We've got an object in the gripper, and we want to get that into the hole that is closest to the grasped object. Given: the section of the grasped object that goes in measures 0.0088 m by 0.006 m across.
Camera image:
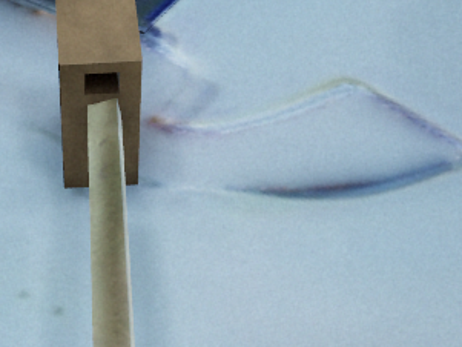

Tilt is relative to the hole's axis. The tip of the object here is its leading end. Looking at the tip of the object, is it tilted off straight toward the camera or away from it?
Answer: Away

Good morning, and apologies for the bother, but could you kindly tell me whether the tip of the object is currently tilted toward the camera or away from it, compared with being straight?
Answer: Away

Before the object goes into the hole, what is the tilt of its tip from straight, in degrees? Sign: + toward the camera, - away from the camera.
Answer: -5.3°

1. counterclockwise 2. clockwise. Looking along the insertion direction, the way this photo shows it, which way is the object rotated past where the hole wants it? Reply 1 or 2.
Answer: 1

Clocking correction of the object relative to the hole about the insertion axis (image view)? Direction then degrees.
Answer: CW 14.5 deg

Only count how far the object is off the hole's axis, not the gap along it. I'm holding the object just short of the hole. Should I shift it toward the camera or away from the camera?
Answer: I should shift it toward the camera.

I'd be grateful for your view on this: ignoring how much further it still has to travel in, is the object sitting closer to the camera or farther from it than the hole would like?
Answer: farther

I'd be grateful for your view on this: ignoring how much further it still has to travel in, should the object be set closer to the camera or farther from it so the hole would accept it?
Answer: closer
